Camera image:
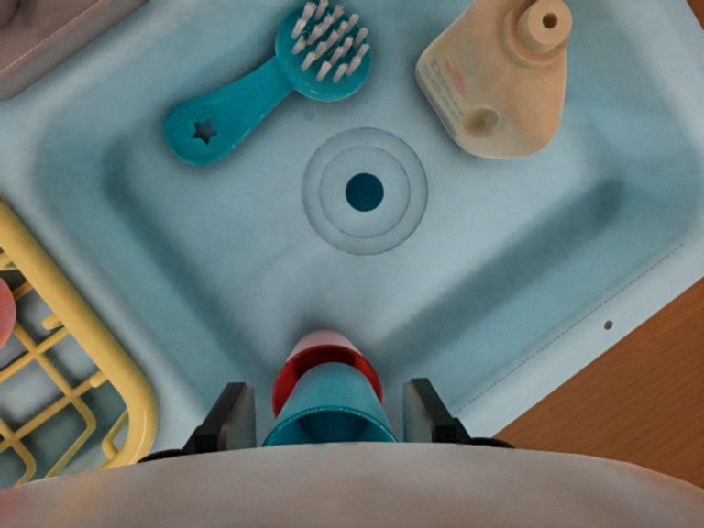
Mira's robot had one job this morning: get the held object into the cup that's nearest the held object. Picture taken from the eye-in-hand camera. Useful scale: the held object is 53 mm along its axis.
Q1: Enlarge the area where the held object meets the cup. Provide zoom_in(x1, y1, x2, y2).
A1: zoom_in(230, 300, 450, 520)
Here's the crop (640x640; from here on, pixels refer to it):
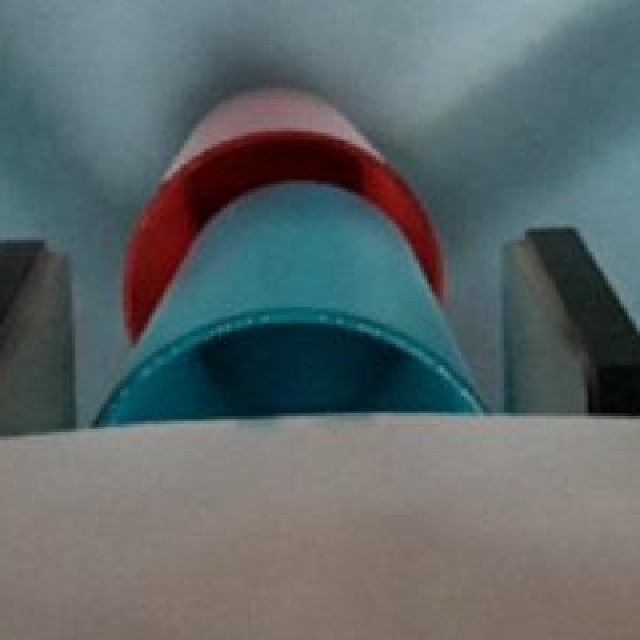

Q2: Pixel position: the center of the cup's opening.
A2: (283, 289)

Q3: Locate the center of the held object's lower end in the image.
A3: (300, 298)

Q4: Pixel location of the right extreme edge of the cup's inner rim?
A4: (434, 269)

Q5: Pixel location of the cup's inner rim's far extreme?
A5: (300, 435)

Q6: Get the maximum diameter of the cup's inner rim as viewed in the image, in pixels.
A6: 304

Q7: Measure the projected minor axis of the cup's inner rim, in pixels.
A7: 290

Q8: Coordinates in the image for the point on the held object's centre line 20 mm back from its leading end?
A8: (298, 367)

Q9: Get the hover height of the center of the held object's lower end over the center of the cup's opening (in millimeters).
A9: 3.3

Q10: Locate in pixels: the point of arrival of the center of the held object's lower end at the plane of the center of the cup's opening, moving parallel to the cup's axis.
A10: (299, 290)

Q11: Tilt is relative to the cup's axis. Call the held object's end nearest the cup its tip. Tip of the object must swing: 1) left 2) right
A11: 1

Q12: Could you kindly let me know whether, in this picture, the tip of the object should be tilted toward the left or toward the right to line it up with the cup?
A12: The tip should be tilted toward the left.

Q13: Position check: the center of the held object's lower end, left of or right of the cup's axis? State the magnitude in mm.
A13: 2.0 mm right

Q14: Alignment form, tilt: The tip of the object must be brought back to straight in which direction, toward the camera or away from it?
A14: The tip must be brought back 3° away from the camera.

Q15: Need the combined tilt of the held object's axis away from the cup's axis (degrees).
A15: 4
